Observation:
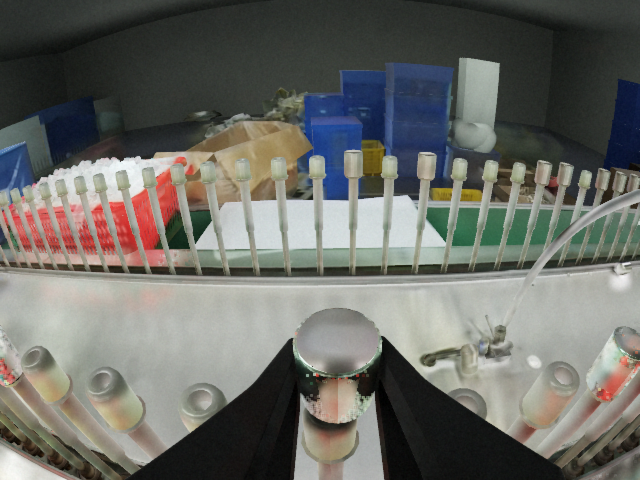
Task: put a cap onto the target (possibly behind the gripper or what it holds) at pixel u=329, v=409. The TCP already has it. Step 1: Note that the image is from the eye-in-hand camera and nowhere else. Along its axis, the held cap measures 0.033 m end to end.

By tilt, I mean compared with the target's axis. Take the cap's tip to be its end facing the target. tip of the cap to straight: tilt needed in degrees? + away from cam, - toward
-5°
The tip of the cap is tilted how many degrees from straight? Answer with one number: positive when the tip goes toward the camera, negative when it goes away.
-5°
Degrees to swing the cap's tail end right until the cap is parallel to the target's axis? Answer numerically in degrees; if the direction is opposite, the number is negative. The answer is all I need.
1
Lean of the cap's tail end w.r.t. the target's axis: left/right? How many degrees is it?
left, 1°
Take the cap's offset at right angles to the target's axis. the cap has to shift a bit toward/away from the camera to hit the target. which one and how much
toward, 4.7 mm
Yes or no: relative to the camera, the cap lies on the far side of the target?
Yes
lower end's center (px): (337, 391)
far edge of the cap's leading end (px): (337, 362)
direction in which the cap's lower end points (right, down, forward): [0.04, 0.81, 0.58]
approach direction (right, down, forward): [0.02, 0.86, 0.51]
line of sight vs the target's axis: 29°
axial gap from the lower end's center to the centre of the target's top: 5.2 mm
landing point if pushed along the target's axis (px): (337, 398)
